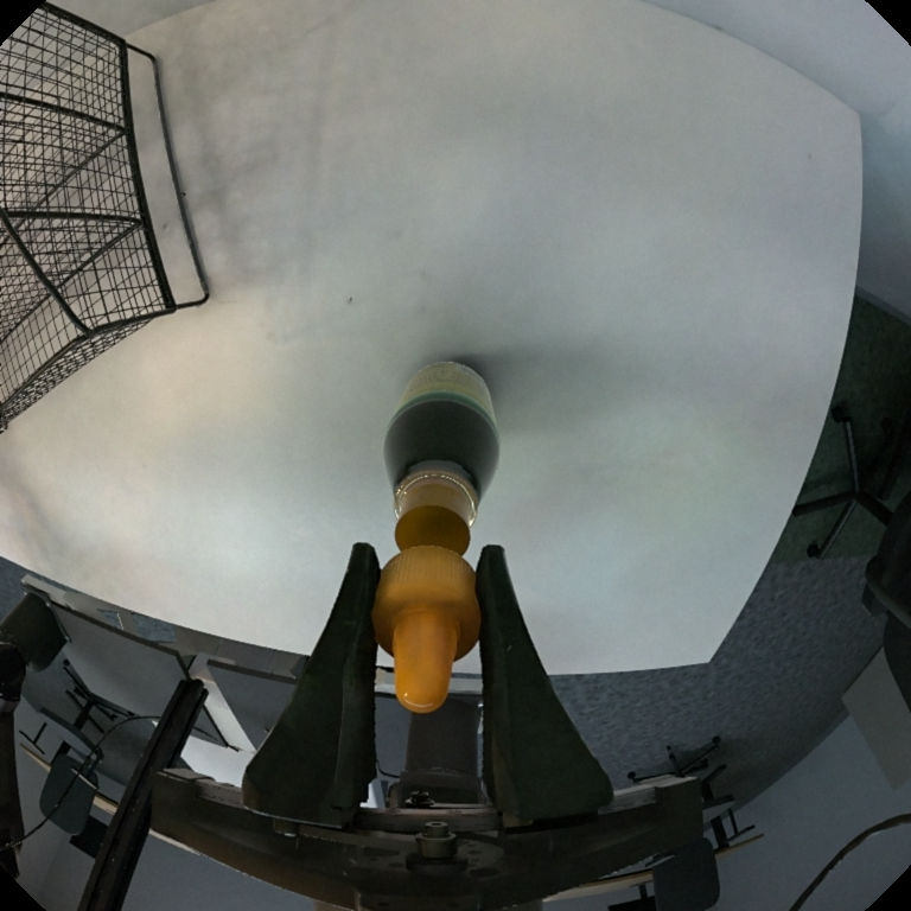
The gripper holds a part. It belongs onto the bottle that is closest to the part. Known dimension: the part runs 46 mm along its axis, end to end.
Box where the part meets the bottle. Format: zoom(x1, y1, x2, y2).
zoom(190, 400, 570, 780)
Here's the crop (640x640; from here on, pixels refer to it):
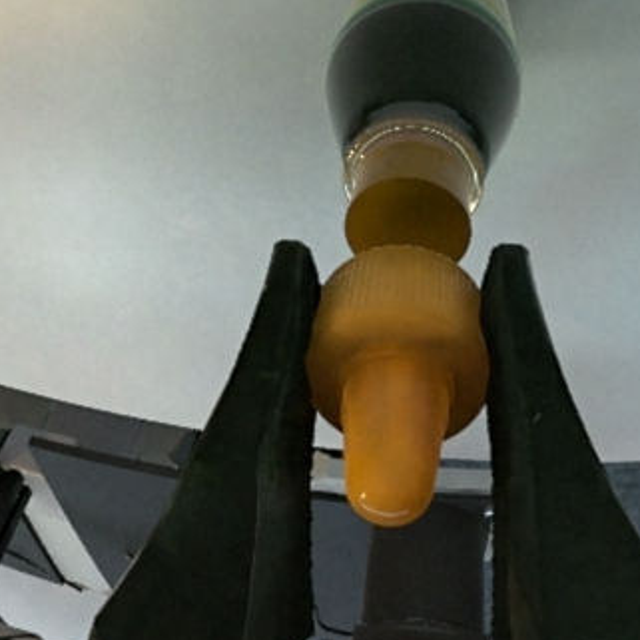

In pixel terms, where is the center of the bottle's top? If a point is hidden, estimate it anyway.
(407, 232)

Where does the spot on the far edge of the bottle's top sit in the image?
(402, 281)

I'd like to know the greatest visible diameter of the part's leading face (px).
171 px

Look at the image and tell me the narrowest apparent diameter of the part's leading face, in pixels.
141 px

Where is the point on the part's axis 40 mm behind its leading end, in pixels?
(390, 478)

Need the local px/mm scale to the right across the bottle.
5.1

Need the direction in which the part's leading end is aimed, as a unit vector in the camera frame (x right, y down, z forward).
[-0.02, -0.26, 0.97]

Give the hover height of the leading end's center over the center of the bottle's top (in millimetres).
19 mm

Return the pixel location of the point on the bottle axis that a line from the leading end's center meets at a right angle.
(401, 293)

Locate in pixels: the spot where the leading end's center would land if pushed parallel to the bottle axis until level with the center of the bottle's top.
(407, 256)

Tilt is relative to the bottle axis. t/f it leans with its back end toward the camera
true

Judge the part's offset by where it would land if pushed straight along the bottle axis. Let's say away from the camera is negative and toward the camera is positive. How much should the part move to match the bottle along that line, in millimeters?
+6 mm

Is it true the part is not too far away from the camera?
No
